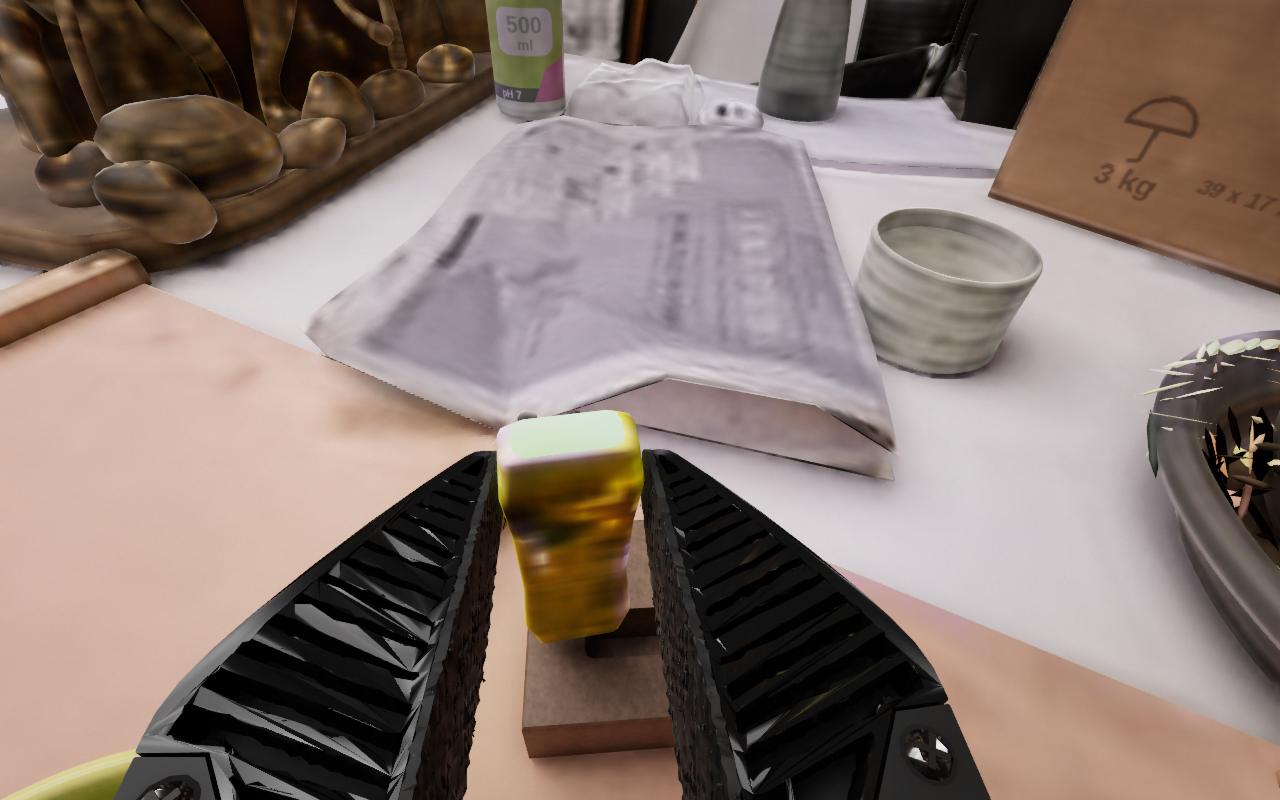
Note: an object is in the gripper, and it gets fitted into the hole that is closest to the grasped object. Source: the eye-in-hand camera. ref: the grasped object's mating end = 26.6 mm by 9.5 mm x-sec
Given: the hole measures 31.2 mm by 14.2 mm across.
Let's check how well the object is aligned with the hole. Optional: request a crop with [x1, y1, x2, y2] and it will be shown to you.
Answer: [330, 270, 810, 750]
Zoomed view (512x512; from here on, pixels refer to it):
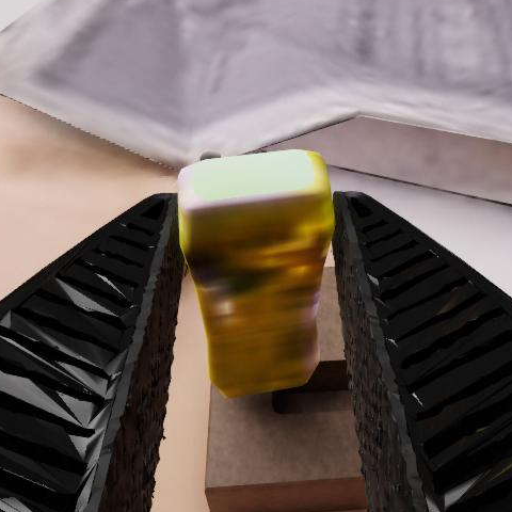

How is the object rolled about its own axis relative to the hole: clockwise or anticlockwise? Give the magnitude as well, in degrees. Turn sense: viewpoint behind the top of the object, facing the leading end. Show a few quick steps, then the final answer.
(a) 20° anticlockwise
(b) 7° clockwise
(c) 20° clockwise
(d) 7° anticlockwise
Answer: Across its leading end, its midline runs from (221, 383) to (306, 368)
Matched to the hole, that would run from (221, 378) to (307, 373)
So it's rolled about 7° anticlockwise
Answer: d

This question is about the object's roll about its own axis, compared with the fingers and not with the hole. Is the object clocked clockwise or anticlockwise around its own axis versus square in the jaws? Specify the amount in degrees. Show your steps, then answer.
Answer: Across its leading end, its midline runs from (221, 383) to (306, 368)
Square in the fingers, that would run from (221, 378) to (307, 373)
So it's rolled about 7° anticlockwise
Answer: 7° anticlockwise

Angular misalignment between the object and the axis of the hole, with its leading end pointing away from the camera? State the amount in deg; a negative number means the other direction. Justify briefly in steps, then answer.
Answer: Leading end at (264, 376)
50 mm back along its center line: (260, 304)
If it were straight, that would be at (258, 263)
The difference has a component of 38.4 px nearer to the camera
At about 4.28 px/mm, that's 38.4 / 4.28 = 9.0 mm
Its top leans asin(9.0 / 50) = 10° that way, so its leading end points further from the camera
Answer: 10

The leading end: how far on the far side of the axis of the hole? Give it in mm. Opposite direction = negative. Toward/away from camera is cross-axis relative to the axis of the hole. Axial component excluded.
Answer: -1.3

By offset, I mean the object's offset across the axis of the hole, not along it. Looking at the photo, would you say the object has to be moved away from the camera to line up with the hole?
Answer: Yes

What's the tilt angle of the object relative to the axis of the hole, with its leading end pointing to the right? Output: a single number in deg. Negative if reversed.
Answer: -1
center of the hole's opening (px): (328, 385)
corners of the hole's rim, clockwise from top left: (271, 363), (381, 357), (389, 407), (271, 415)
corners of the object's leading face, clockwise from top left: (219, 366), (303, 352), (309, 385), (223, 401)
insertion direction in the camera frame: [-0.05, 0.73, 0.68]
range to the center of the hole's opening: 18.0 cm
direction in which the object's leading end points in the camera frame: [-0.07, 0.59, 0.80]
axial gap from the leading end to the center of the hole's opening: 7.8 mm
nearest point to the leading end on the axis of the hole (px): (330, 371)
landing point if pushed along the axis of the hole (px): (265, 389)
